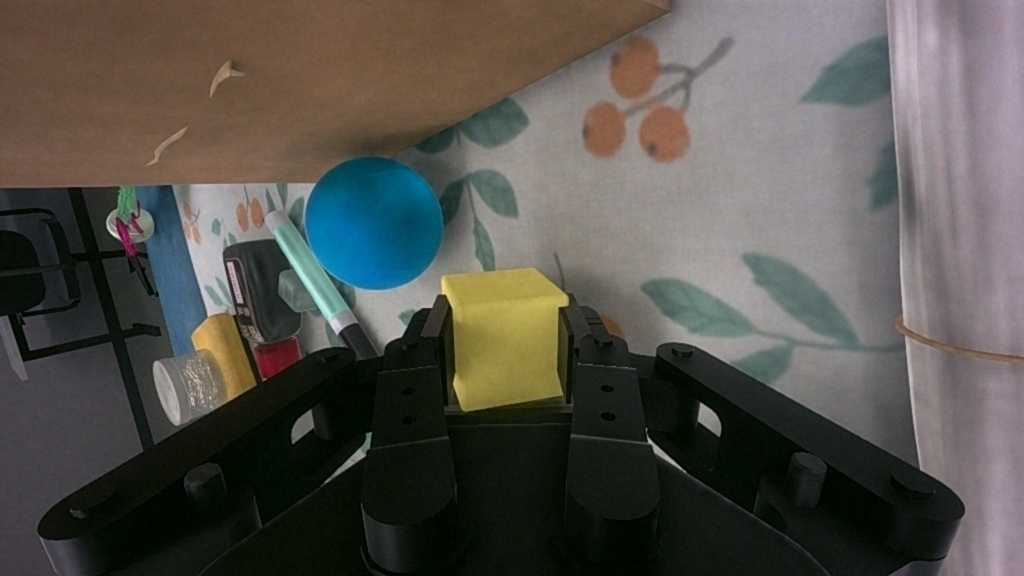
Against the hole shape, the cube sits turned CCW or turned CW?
CCW
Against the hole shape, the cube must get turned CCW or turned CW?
CW
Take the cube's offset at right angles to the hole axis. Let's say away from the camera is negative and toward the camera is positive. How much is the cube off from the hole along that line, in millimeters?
+4.6 mm
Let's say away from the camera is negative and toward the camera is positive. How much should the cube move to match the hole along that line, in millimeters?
-4.6 mm
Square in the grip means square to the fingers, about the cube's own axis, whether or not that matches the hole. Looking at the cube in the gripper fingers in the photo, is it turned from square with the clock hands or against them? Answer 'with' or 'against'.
against
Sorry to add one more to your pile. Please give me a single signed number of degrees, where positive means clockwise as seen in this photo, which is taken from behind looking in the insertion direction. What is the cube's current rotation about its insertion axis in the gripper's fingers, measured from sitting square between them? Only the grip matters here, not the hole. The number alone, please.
-15
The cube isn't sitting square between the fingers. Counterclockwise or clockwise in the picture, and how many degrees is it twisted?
Counterclockwise, 15°
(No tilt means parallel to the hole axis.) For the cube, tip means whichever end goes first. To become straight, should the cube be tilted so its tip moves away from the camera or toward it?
It should be tilted so its tip moves toward the camera.
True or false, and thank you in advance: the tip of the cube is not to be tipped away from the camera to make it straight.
True
